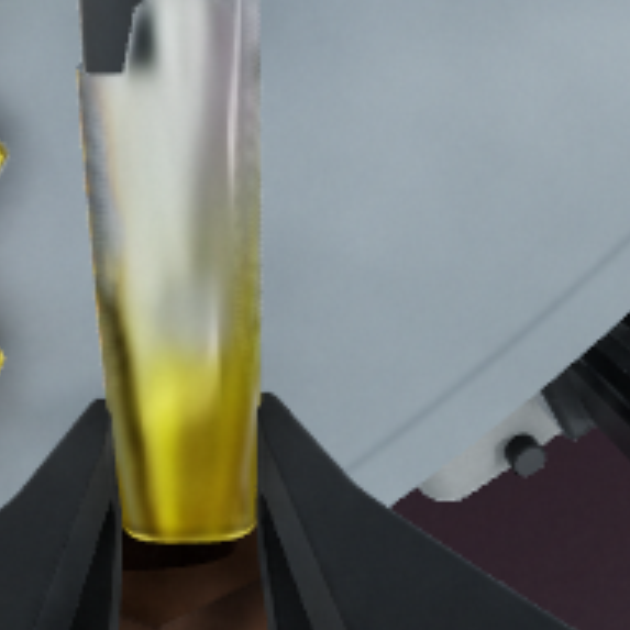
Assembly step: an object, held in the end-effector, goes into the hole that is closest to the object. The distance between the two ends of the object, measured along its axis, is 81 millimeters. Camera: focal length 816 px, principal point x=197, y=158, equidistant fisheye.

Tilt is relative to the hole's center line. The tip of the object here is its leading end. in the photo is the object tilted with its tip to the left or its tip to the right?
left
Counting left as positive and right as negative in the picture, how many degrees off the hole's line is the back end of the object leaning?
-5°
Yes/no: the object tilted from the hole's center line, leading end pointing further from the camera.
Yes
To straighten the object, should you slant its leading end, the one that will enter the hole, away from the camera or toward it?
toward
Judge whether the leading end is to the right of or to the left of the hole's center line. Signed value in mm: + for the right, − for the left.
+5
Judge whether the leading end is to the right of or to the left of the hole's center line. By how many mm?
5 mm right
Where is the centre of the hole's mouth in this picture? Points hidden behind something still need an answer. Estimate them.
x=163, y=544
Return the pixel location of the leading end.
x=190, y=523
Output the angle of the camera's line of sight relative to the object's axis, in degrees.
46
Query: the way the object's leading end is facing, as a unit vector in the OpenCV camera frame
[0.03, 0.95, 0.32]
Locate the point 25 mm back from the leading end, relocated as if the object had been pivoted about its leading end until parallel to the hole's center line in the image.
x=164, y=382
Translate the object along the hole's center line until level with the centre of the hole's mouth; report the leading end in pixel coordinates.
x=193, y=540
